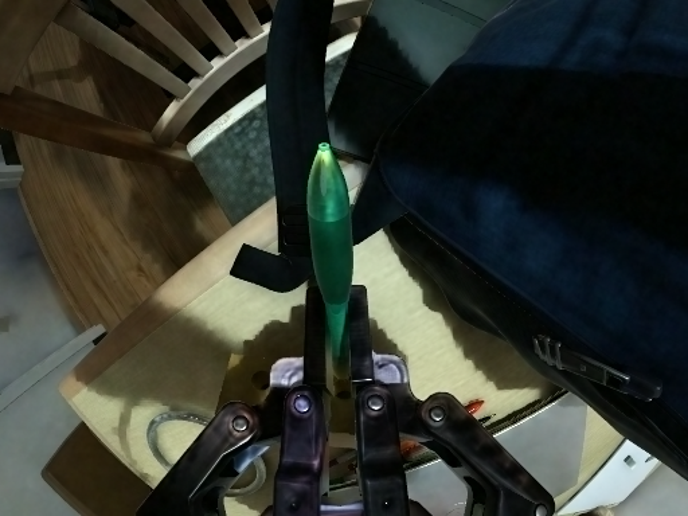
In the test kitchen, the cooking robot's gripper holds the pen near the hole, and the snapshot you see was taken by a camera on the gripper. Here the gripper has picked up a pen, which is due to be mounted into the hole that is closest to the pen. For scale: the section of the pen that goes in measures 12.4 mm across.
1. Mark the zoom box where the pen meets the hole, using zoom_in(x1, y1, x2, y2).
zoom_in(260, 300, 400, 440)
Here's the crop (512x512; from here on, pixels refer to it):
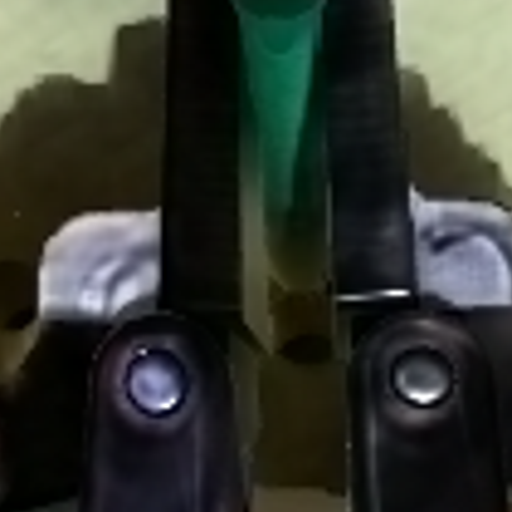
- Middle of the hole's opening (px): [309, 326]
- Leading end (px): [304, 278]
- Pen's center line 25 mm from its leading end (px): [299, 221]
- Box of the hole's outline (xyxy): [268, 289, 350, 364]
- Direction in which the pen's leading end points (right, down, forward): [0.03, 0.65, 0.76]
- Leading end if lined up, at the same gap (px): [309, 318]
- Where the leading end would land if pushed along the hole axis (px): [305, 287]

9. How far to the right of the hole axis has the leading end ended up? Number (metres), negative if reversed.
-0.0005

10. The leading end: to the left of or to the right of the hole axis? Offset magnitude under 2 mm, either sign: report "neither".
neither

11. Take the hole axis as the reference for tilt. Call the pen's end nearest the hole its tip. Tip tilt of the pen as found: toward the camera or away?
As found, the tip is tilted 4° away from the camera.

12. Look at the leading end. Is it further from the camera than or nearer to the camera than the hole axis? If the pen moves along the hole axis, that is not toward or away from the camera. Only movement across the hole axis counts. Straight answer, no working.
Further

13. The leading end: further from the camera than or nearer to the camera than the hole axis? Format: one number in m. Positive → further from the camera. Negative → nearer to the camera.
0.0070
